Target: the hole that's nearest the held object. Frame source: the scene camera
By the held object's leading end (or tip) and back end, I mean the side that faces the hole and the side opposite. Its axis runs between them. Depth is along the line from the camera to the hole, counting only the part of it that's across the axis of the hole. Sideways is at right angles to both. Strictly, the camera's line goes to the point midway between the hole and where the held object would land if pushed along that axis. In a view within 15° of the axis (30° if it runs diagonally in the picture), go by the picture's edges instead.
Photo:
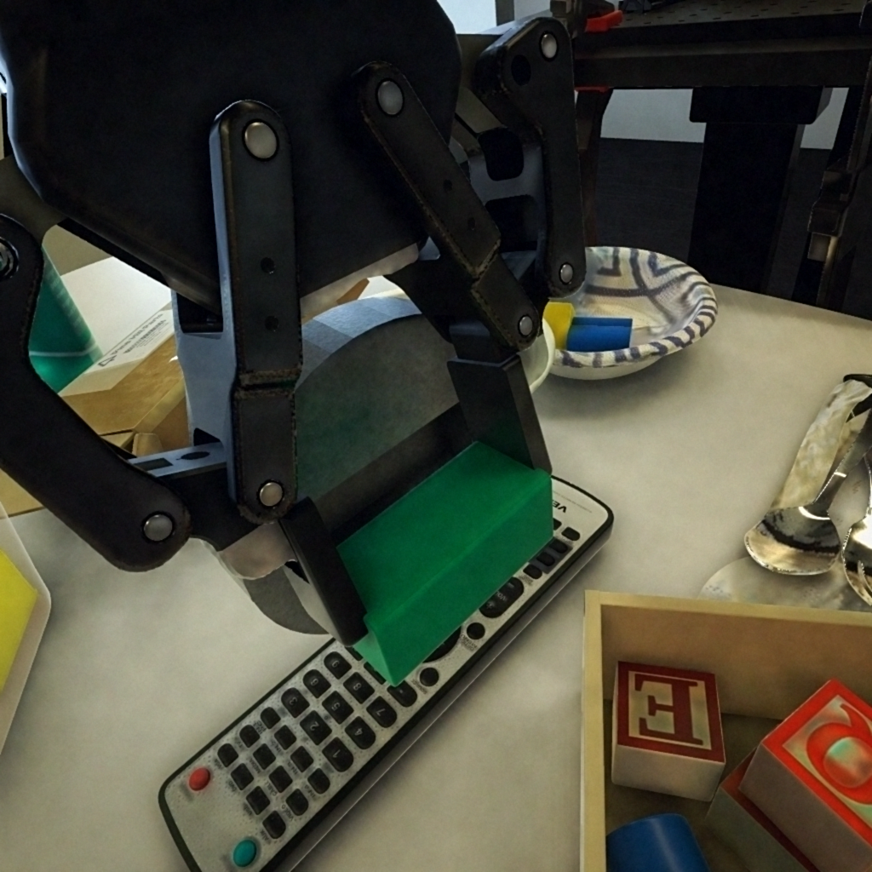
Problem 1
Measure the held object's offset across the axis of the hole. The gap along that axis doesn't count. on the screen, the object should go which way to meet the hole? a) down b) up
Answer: b
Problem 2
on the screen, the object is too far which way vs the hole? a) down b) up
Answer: a
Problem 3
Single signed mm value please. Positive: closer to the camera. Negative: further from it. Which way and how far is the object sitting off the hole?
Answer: 9.7
